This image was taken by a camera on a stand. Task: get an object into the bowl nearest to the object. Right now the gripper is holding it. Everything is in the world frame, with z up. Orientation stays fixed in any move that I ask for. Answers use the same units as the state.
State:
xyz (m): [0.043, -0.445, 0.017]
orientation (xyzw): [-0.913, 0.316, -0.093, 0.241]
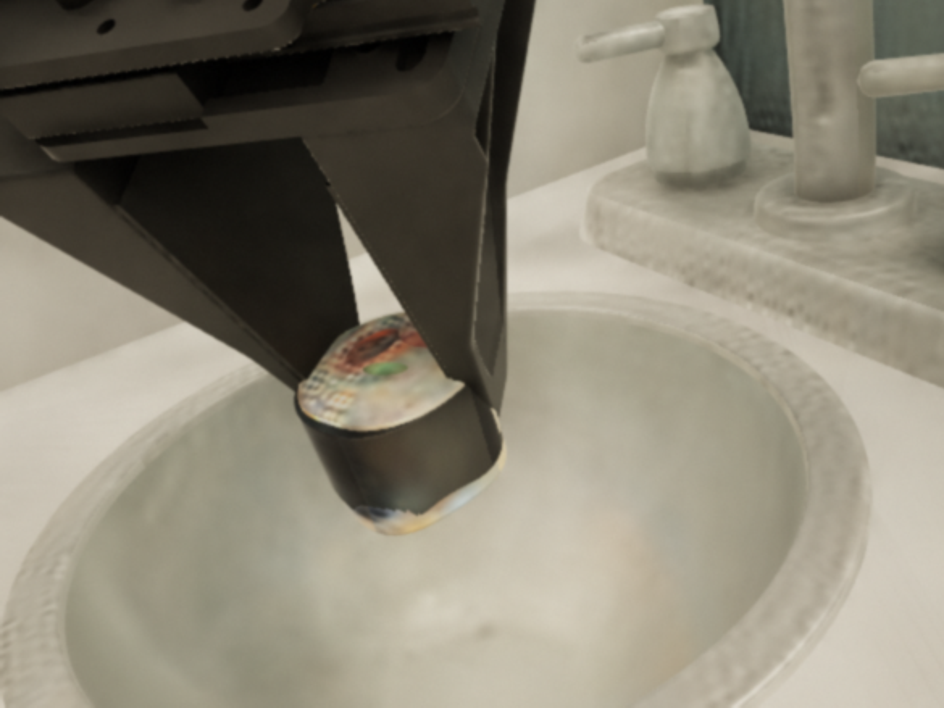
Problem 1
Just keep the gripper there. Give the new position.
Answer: [0.043, -0.445, 0.017]

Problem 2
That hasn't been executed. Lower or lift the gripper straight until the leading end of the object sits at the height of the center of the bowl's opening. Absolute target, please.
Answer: [0.043, -0.445, 0.012]
